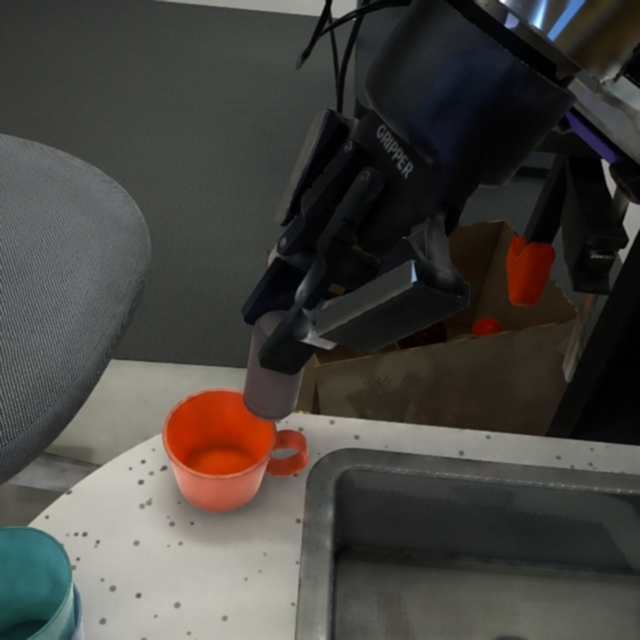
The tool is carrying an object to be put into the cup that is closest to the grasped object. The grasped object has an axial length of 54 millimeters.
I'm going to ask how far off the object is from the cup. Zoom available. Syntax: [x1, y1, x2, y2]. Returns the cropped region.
[160, 280, 510, 630]
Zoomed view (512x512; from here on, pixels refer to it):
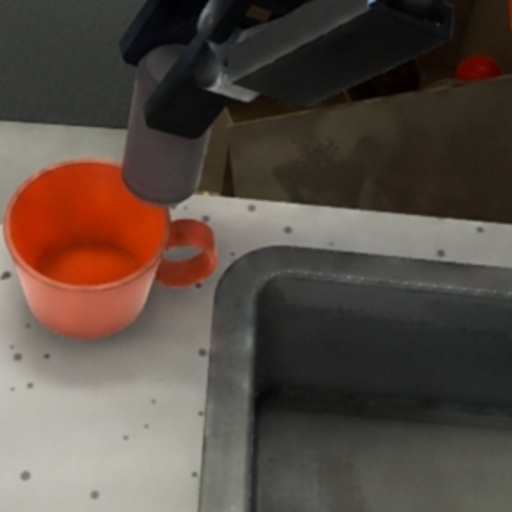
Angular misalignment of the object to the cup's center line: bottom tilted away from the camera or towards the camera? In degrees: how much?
towards, 5°
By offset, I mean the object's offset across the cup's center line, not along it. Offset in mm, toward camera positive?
-11.5 mm
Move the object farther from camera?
No
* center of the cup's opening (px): (88, 220)
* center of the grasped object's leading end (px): (159, 182)
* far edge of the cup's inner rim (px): (92, 162)
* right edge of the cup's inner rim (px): (165, 222)
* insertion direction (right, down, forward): [-0.09, 0.72, 0.69]
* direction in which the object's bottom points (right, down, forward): [-0.18, 0.77, 0.61]
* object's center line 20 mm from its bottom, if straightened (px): (161, 145)
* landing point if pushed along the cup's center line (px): (157, 197)
